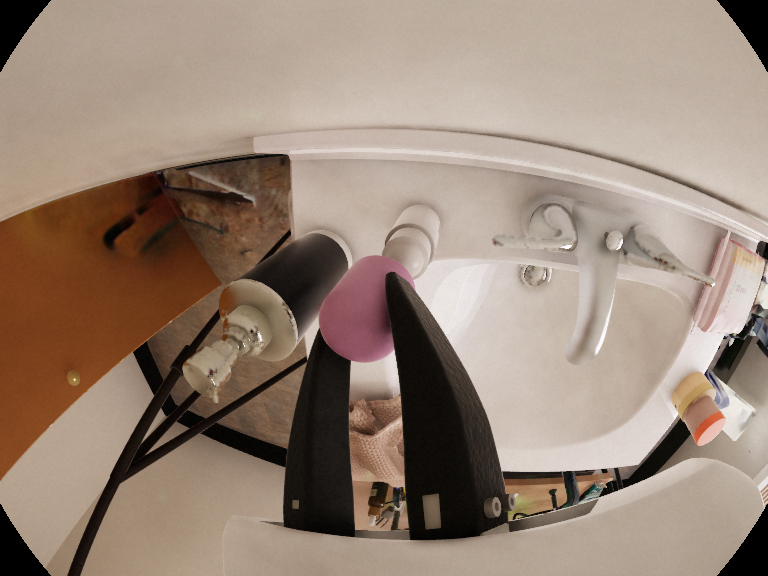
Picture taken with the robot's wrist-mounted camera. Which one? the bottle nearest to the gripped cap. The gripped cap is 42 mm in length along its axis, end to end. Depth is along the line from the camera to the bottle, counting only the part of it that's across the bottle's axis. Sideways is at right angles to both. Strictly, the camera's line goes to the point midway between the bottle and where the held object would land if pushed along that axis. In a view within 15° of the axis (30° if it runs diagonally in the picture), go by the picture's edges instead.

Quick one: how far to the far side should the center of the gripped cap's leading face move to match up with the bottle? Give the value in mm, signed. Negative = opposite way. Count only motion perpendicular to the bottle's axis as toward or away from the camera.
-2.5

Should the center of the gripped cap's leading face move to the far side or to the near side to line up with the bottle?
Near side

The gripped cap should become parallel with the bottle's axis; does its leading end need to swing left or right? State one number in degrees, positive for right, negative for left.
-1

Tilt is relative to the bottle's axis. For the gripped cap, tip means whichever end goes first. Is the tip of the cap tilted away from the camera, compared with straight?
No

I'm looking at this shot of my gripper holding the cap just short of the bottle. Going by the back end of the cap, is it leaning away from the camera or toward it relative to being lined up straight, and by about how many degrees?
Away from the camera, 5°
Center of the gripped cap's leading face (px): (379, 288)
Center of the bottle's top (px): (402, 265)
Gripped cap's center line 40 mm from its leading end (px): (353, 336)
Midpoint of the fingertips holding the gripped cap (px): (368, 304)
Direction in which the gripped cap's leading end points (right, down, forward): [0.25, -0.47, 0.84]
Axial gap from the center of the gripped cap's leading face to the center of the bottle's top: 34.0 mm
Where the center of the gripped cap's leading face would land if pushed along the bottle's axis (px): (392, 264)
